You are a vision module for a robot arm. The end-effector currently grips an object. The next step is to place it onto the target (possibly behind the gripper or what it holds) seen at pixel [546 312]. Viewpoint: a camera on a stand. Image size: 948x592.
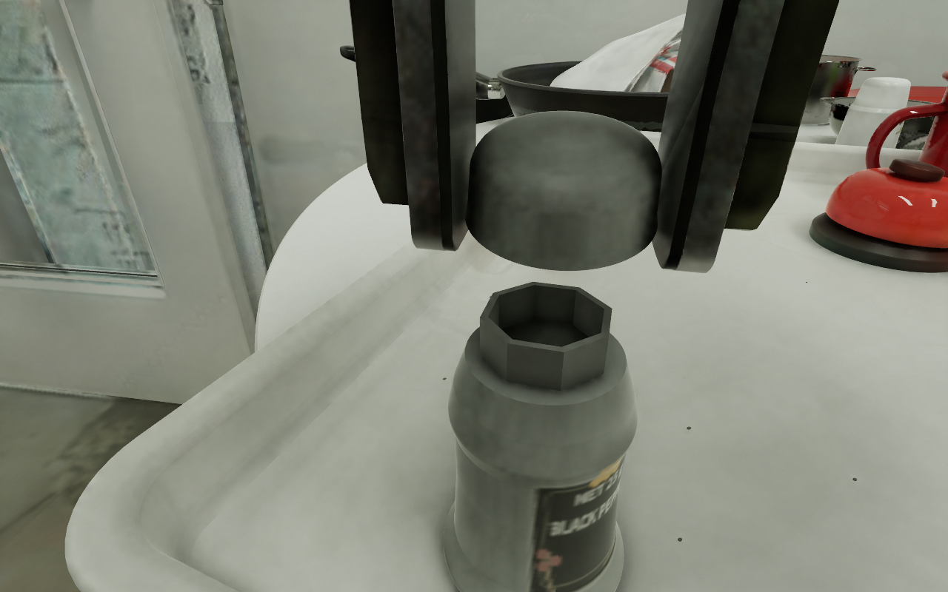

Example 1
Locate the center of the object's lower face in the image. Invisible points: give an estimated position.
[559, 212]
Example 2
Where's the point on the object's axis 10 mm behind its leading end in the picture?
[564, 155]
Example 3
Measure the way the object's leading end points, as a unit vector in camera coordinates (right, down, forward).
[0.03, 0.75, 0.66]
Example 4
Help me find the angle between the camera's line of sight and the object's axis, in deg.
58°
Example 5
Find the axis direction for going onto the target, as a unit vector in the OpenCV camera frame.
[0.01, 0.87, 0.49]
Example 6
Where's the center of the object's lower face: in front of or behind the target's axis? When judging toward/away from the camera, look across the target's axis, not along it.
In front
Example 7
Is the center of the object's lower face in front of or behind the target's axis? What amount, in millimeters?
In front, 1.5 mm
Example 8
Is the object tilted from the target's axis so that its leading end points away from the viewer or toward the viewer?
Away
